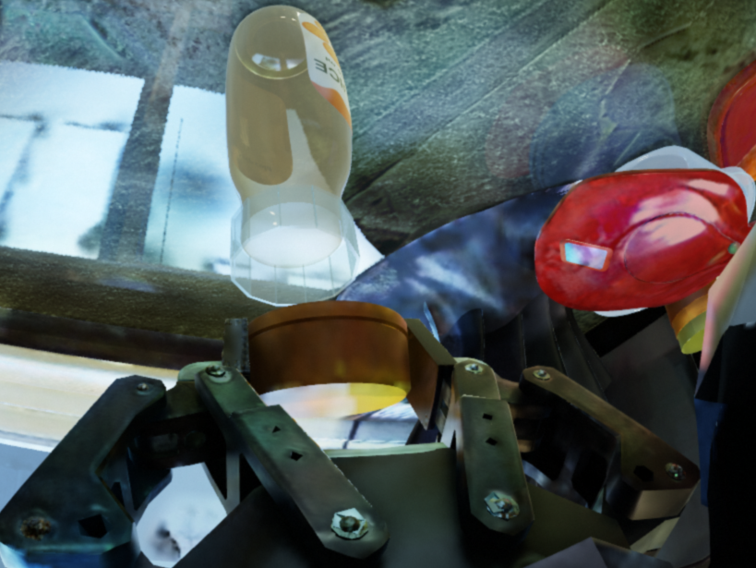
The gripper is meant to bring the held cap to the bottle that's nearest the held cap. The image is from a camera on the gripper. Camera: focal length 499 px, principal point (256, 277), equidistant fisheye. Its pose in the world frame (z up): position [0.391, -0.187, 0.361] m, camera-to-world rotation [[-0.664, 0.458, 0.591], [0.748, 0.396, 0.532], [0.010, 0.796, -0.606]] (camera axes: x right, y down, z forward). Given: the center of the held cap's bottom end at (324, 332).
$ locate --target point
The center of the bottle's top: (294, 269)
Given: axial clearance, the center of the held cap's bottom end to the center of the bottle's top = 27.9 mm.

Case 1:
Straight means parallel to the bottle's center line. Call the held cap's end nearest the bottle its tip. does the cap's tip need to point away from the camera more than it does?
yes
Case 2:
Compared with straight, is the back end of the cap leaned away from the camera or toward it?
Away from the camera
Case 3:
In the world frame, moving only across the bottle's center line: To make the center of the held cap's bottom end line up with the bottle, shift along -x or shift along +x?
+x
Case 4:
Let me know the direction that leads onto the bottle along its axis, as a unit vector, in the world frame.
[0.00, 0.00, -1.00]
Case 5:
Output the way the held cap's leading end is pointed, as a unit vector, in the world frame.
[-0.13, -0.11, -0.99]
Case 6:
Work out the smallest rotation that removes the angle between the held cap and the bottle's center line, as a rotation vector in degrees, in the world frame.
[6, -8, 0]
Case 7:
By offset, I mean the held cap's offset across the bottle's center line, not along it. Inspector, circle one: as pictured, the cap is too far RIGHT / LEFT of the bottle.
Right
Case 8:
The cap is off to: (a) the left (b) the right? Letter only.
b
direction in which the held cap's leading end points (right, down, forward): [0.00, -0.89, 0.46]
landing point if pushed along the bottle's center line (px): (317, 266)
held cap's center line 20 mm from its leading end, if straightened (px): (329, 388)
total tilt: 10°
